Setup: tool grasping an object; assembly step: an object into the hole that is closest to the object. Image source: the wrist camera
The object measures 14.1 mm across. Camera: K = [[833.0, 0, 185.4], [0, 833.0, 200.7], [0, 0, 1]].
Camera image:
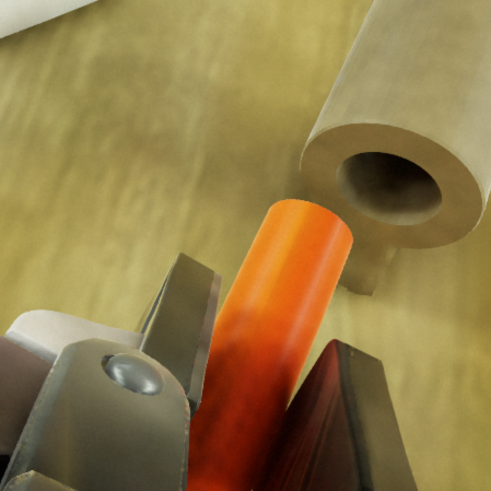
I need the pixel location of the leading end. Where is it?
(310,226)

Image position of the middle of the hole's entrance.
(387,190)

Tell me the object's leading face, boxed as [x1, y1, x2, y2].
[268, 198, 353, 253]

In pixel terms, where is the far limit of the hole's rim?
(373,219)

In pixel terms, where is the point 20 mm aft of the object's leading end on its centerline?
(262,335)

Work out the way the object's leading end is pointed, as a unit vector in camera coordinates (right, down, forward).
[0.42, -0.77, 0.49]

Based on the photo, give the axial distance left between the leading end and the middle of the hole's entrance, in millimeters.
10.8

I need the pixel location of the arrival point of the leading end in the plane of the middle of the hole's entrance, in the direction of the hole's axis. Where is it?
(332,177)

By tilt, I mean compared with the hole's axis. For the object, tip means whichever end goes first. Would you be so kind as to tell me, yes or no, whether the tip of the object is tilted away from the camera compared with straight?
No

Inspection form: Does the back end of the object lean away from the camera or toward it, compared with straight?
The back end leans 4° away from the camera.

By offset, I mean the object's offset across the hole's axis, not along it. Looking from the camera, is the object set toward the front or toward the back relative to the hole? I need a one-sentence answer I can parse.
It is set toward the back.

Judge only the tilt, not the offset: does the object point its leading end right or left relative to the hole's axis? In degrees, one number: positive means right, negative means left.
0

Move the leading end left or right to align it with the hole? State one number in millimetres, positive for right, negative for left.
8.9

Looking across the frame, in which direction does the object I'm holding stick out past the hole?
To the left.
